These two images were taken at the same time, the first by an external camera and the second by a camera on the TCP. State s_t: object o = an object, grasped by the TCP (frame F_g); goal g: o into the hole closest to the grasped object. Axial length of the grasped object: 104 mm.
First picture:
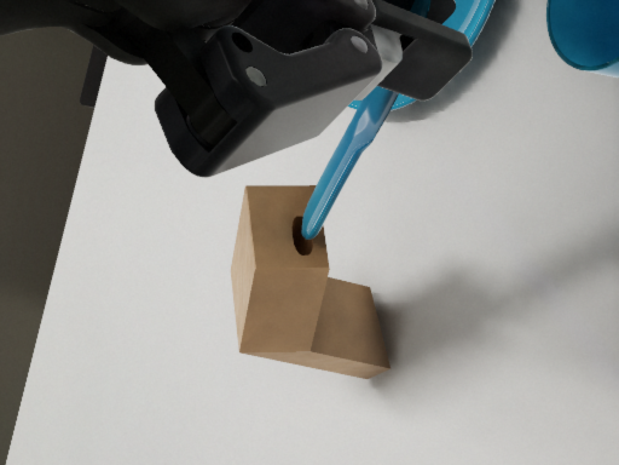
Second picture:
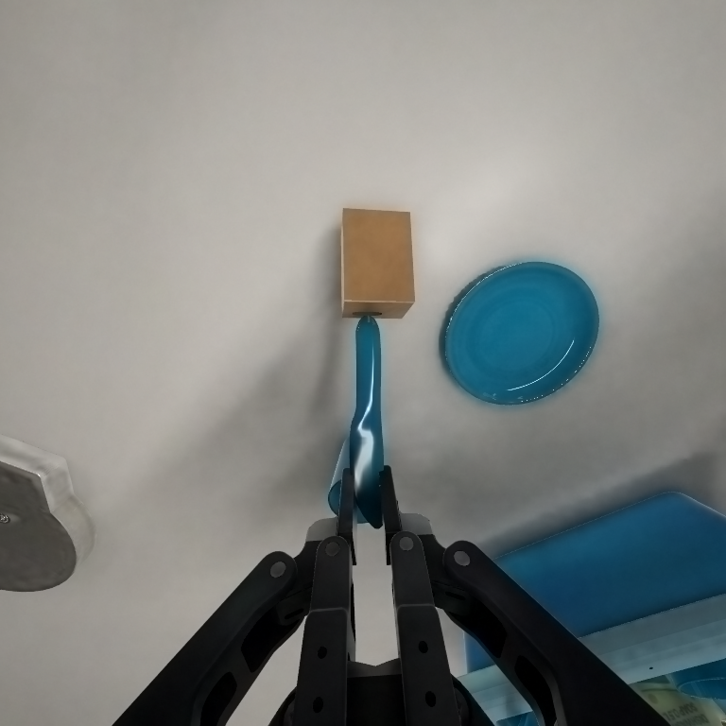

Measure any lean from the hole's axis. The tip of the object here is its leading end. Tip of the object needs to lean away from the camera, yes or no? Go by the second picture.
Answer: Yes
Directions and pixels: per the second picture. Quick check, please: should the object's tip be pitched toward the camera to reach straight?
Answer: No
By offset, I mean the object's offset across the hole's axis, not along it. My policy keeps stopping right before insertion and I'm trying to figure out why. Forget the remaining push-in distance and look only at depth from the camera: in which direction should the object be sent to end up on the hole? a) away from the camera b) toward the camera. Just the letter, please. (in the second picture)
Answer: b
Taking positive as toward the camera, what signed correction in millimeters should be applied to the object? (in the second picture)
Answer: +0.7 mm
